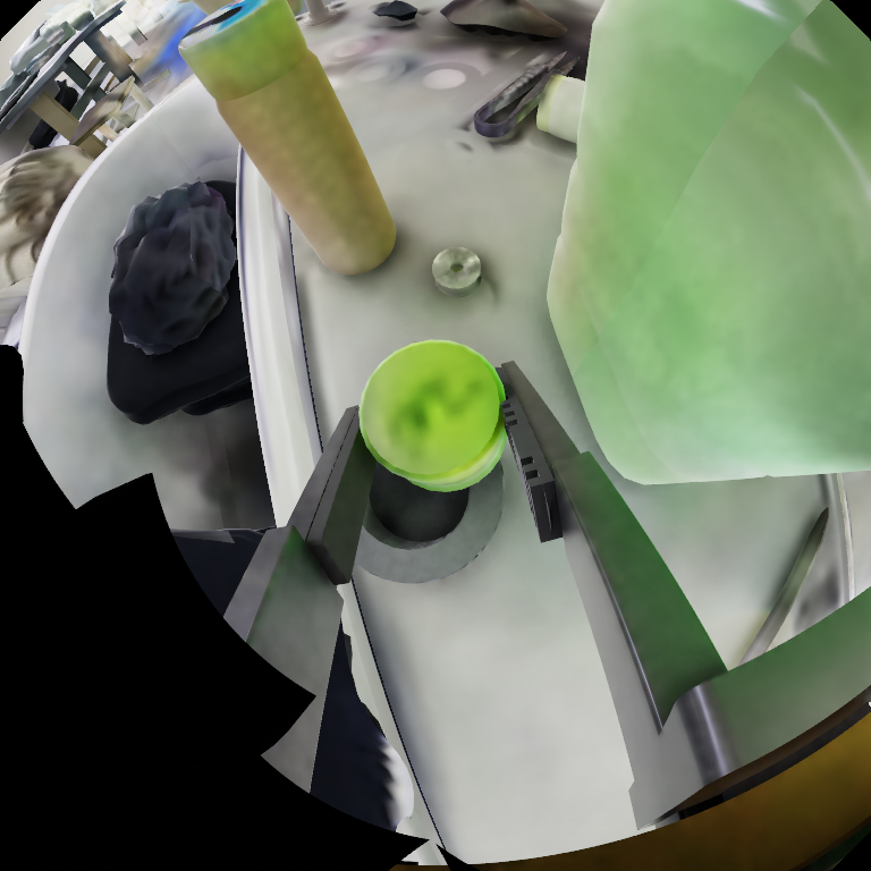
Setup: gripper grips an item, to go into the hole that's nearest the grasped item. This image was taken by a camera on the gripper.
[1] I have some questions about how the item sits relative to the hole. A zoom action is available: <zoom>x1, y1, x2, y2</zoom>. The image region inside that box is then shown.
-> <zoom>260, 260, 660, 660</zoom>
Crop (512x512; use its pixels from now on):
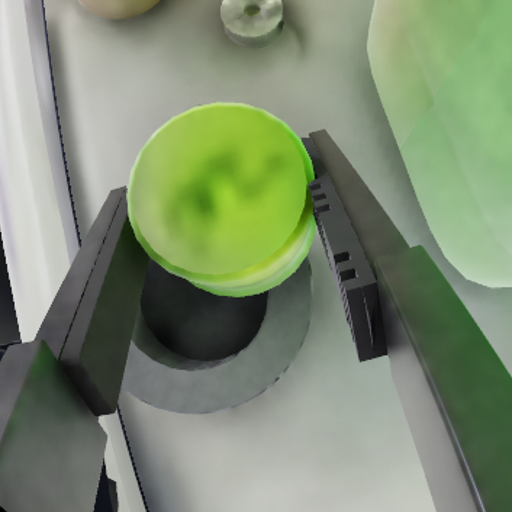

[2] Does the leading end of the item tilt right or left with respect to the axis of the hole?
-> Right

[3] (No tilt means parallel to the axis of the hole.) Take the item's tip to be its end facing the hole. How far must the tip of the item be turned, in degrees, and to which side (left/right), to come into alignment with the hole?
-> 3 degrees, left

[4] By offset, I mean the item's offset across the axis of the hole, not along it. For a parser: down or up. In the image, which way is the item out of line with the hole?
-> up

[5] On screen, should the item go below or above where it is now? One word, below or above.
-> below

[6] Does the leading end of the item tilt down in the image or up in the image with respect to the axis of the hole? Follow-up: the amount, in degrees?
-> Down, 3 deg

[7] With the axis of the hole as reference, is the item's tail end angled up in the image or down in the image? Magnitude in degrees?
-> Up, 3 deg

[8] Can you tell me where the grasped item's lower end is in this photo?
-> (237, 217)

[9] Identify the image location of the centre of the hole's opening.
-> (189, 293)

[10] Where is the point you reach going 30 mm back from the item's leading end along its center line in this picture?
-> (208, 184)

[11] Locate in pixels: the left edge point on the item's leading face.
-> (160, 220)

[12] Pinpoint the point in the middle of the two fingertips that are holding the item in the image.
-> (223, 186)

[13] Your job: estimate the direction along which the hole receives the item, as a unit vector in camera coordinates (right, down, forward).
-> [0.14, 0.14, 0.98]

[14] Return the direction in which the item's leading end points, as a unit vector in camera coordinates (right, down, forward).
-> [0.19, 0.19, 0.96]

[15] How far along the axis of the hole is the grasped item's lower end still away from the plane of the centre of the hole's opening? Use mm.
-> Can't tell exactly from nearly end-on: probably 0 to 10 mm. A look from the side would help.

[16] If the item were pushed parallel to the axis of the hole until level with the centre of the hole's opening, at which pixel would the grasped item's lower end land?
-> (238, 219)

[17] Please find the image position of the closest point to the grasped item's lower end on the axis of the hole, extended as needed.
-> (185, 293)

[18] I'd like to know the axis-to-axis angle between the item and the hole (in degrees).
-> 4 deg
